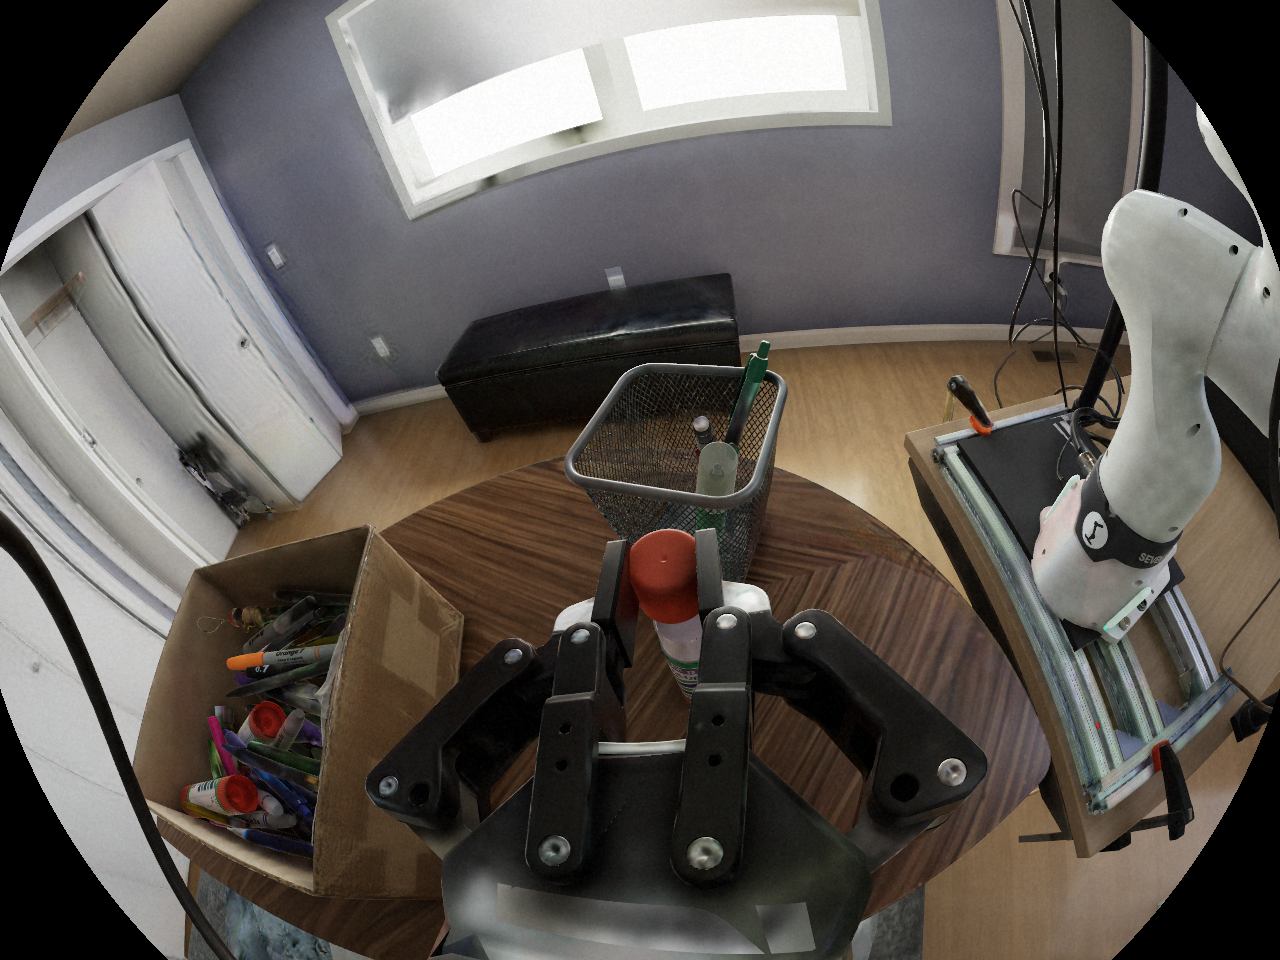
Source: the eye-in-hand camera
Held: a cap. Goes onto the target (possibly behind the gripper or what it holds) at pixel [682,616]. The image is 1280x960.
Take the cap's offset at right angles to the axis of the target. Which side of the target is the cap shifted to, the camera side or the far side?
The far side, 2.9 mm.
